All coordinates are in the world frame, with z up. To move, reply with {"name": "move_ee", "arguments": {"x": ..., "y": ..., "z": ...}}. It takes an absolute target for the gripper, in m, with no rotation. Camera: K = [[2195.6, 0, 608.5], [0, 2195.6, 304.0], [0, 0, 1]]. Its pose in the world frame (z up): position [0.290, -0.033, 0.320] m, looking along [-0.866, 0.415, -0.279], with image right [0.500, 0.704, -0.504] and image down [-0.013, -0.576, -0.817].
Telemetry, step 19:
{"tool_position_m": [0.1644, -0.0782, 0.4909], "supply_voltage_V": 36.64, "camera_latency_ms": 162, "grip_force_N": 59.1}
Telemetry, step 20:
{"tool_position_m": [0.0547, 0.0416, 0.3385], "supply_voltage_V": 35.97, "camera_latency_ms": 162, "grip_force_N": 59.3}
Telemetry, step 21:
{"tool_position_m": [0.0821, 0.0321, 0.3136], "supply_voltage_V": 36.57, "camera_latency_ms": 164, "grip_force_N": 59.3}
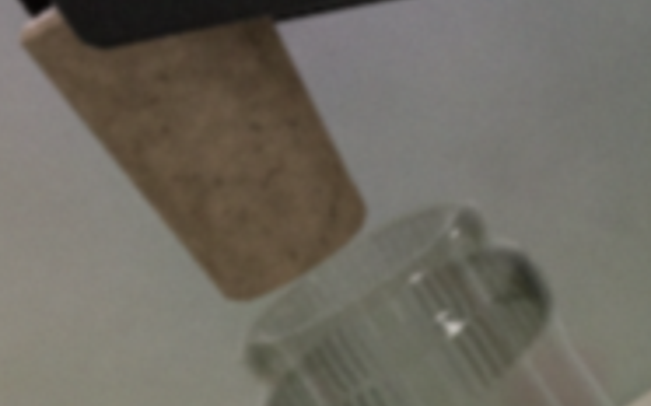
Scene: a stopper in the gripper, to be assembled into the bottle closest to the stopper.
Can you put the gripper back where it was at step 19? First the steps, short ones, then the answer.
Now at [0.0821, 0.0321, 0.3136]
Move by [0.0823, -0.1103, 0.1773]
x: 0.0821 + 0.0823 = 0.1644
y: 0.0321 - 0.1103 = -0.0782
z: 0.3136 + 0.1773 = 0.4909
Final answer: {"name": "move_ee", "arguments": {"x": 0.1644, "y": -0.0782, "z": 0.4909}}
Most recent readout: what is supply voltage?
36.57 V
